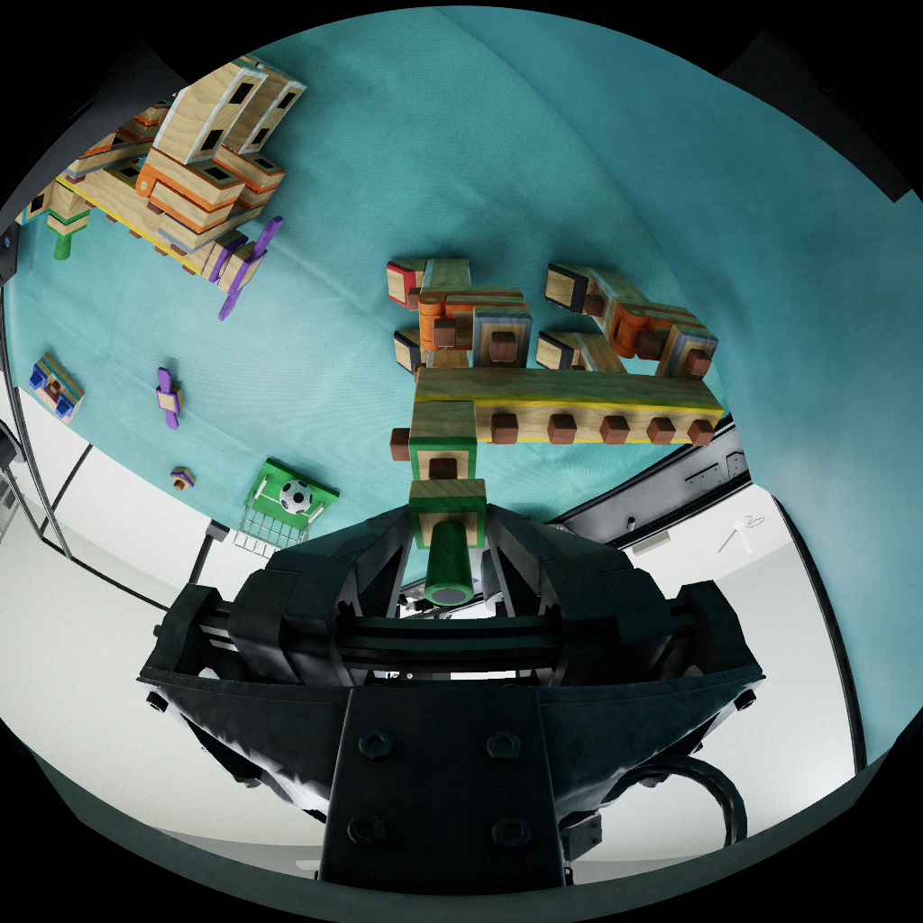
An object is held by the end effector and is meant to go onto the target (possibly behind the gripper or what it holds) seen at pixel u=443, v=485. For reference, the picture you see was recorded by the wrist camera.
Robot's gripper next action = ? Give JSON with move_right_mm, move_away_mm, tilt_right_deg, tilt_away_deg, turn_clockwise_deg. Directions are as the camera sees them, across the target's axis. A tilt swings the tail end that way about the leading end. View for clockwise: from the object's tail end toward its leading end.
{"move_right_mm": -3.0, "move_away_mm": -2.0, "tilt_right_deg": 0, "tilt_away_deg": 5, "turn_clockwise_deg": 2}
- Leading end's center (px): [449, 502]
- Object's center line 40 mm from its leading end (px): [449, 580]
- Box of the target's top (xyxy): [428, 477, 456, 494]
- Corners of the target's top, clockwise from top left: [428, 477], [456, 477], [456, 494], [430, 494]
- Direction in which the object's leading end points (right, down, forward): [-0.02, -0.68, 0.73]
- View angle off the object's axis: 49°
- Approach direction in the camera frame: [-0.01, -0.74, 0.67]
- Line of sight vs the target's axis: 52°
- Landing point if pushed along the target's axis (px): [449, 488]
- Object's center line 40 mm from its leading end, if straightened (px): [448, 584]
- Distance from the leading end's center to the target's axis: 4 mm
